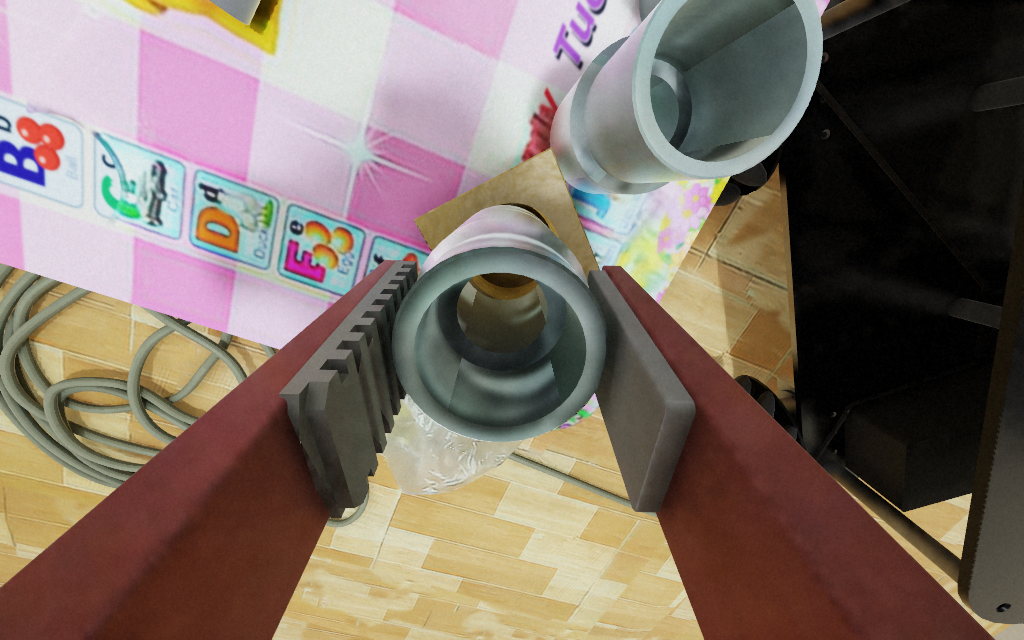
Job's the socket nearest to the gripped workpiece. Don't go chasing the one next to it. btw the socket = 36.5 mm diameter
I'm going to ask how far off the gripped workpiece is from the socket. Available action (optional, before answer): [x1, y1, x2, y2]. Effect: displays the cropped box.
[360, 140, 620, 400]
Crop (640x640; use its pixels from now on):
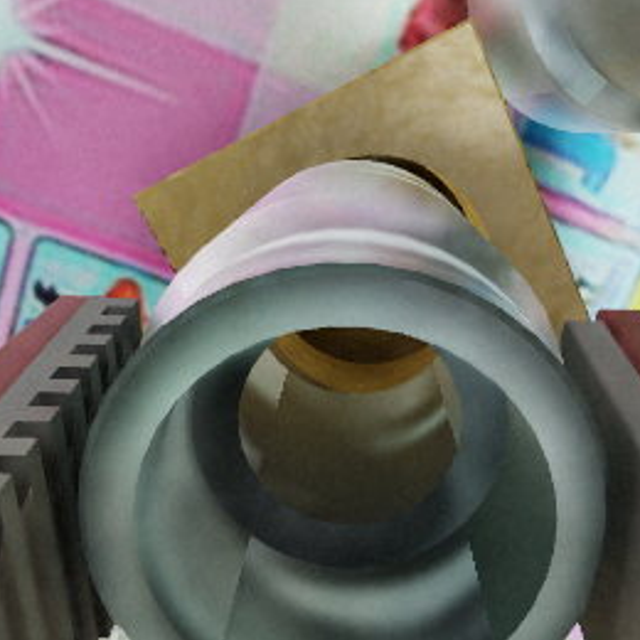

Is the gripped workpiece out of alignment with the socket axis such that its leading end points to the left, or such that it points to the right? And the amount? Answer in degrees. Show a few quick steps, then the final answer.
Leading end at (355, 293)
50 mm back along its center line: (350, 408)
If it were straight, that would be at (370, 401)
The difference has a component of 19.6 px to the left
At about 11.73 px/mm, that's 19.6 / 11.73 = 1.7 mm
Its rear end leans asin(1.7 / 50) = 2° that way, so its leading end points to the right
Final answer: 2 degrees right
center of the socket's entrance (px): (375, 281)
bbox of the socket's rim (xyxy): [255, 155, 493, 395]

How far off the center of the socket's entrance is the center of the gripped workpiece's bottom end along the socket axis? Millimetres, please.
Hard to tell when looking along the axis: about 2 to 16 mm. A look from the side would settle it.
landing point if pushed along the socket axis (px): (353, 279)
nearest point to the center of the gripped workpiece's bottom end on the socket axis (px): (379, 295)
